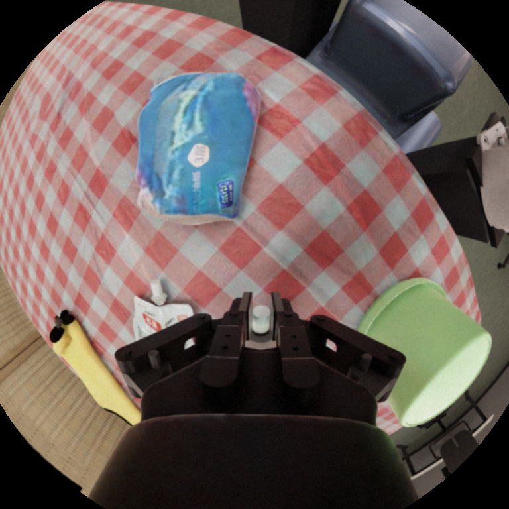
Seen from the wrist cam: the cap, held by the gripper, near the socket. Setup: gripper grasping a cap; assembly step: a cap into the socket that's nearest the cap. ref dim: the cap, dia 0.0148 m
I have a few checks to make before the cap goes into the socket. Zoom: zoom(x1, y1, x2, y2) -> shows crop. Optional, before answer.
zoom(220, 260, 320, 360)
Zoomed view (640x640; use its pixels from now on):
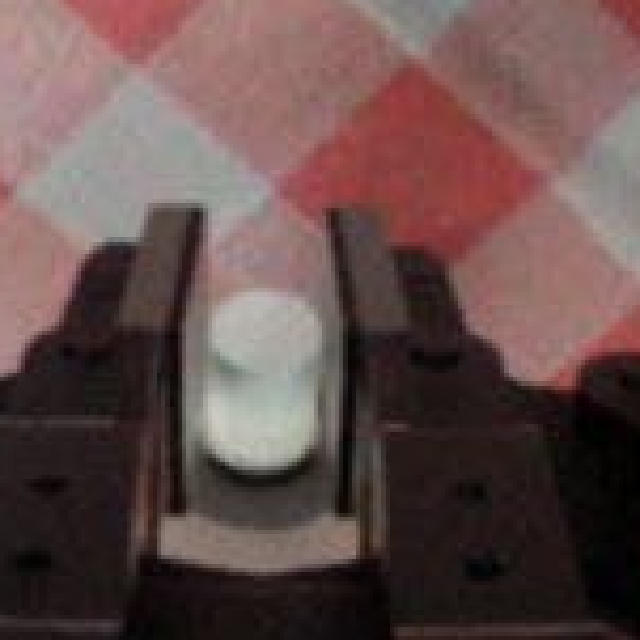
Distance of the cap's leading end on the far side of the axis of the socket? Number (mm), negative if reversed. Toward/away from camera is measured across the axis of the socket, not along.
0.6
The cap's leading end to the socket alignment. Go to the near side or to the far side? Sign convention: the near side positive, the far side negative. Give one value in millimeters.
0.6
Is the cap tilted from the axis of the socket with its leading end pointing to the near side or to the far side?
near side
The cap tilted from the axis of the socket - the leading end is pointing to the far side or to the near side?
near side
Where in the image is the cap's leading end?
[258, 426]
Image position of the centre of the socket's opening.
[260, 434]
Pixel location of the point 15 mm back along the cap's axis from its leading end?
[264, 351]
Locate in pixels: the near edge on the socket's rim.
[259, 488]
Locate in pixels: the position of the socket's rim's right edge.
[323, 435]
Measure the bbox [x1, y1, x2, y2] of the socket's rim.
[198, 382, 322, 488]
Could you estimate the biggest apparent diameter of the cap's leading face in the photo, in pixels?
117 px
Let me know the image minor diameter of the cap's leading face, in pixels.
90 px
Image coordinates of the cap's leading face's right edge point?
[316, 428]
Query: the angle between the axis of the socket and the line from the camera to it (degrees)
30 deg
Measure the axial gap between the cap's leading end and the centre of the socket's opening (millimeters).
1.0 mm
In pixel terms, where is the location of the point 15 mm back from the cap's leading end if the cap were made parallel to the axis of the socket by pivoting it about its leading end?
[260, 362]
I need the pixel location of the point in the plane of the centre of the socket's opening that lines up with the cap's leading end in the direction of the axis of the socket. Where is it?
[258, 430]
